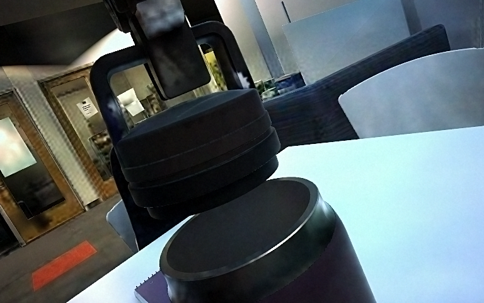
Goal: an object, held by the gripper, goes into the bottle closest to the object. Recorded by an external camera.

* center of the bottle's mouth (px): [237, 219]
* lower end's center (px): [214, 184]
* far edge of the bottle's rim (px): [225, 197]
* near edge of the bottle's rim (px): [255, 253]
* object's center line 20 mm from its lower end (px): [199, 148]
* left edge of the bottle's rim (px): [166, 256]
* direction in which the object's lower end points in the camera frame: [0.34, 0.92, 0.21]
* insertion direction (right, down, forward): [0.41, 0.88, 0.22]
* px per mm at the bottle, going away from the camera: 0.9
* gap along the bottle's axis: 13.3 mm
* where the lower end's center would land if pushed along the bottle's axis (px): [225, 206]
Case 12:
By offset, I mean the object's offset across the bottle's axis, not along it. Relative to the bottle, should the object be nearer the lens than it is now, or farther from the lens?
Nearer
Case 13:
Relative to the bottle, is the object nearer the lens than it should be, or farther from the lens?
Farther
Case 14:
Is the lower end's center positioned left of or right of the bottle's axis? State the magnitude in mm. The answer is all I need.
2.3 mm left
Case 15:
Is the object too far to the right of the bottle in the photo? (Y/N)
N
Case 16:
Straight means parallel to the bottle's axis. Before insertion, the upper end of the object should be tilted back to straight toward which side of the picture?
Left
